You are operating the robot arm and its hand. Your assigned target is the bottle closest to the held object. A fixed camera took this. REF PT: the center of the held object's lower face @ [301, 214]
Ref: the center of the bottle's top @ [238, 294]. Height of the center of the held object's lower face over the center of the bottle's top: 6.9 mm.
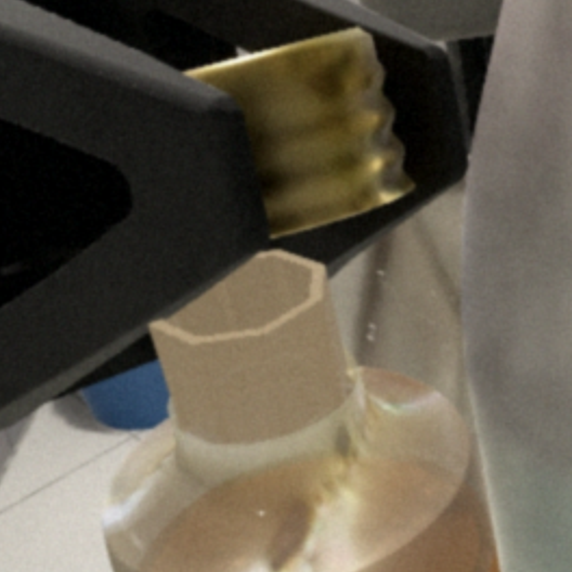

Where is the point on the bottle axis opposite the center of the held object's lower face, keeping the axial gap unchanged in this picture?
[224, 239]
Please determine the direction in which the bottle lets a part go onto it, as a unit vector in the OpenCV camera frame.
[0.16, 0.83, 0.54]
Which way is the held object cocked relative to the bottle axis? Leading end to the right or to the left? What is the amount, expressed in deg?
2° right
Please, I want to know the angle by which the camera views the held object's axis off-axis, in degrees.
83
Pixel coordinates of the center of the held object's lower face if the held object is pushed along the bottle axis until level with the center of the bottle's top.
[313, 268]
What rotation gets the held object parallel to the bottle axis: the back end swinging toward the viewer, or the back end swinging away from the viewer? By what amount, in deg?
18° toward
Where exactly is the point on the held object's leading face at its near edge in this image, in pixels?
[307, 229]
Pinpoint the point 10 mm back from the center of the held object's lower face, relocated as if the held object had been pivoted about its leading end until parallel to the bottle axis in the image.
[281, 131]
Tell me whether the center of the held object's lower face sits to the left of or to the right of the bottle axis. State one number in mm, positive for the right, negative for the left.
8.9
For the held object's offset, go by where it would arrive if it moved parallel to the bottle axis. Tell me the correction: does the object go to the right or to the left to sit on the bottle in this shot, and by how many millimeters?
To the left, 8.9 millimeters
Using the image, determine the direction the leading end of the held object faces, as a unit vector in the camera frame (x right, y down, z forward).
[0.24, 0.93, 0.26]
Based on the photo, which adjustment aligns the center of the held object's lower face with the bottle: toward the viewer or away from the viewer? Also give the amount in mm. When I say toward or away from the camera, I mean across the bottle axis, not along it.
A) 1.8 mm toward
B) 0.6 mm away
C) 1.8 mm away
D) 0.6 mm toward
A
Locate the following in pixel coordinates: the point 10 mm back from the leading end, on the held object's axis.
[276, 126]
